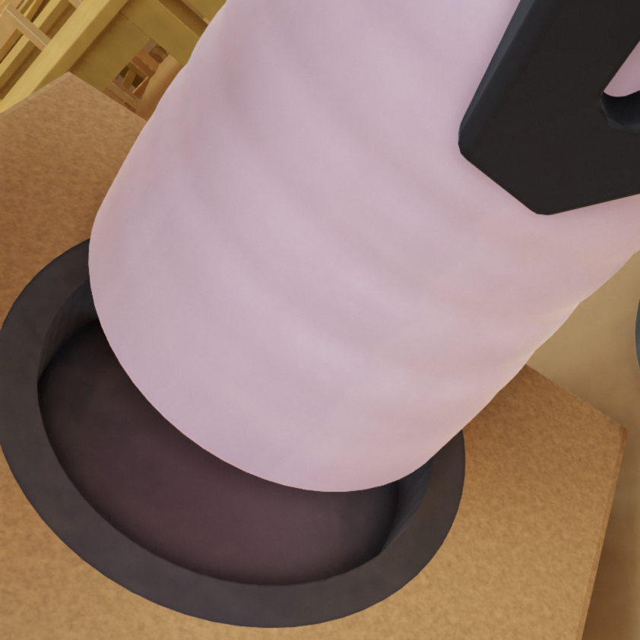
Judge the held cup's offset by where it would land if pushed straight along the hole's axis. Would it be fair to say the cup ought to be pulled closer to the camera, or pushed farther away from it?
pulled
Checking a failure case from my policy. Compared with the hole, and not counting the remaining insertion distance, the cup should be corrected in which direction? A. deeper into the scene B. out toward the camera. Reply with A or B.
B
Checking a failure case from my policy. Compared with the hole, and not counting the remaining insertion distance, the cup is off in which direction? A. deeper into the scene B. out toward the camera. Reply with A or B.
A
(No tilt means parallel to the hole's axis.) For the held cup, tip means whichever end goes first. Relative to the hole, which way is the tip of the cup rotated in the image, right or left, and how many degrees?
Left, 8 degrees
